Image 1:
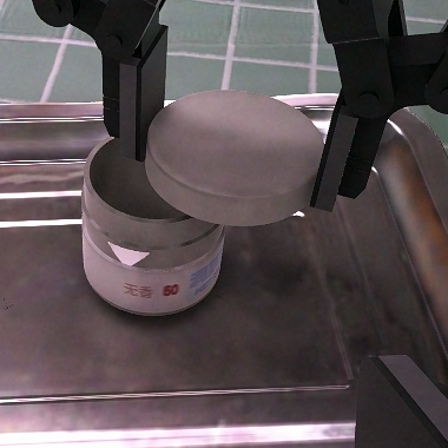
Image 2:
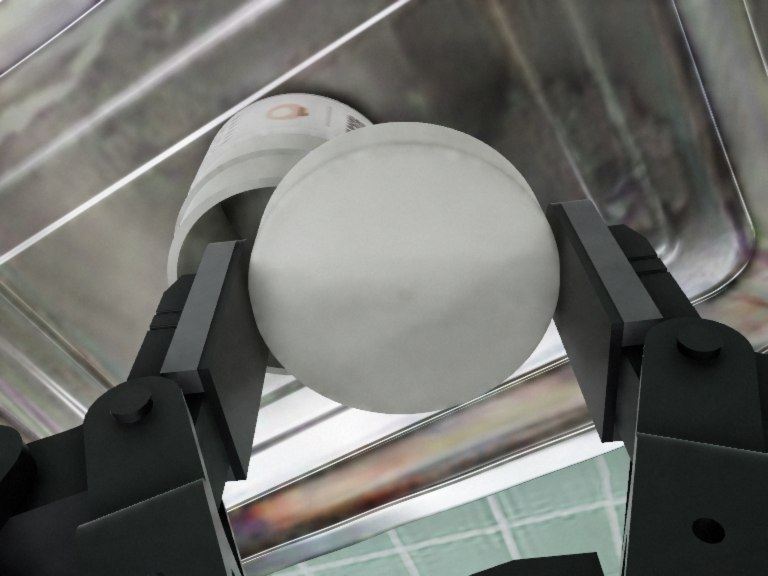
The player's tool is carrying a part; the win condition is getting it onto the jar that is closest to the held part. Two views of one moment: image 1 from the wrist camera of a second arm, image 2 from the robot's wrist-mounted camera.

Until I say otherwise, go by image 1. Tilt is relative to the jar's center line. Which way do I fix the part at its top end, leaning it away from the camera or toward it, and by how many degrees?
Toward the camera, 3.4°

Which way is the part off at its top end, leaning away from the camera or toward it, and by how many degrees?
Away from the camera, 3.4°

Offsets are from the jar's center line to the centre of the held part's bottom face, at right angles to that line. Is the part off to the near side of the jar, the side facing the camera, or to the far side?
near

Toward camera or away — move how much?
0.9 mm away from the camera.

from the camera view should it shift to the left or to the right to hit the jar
to the left

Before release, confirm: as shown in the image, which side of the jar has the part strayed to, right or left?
Right

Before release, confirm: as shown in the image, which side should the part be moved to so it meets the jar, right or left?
Left
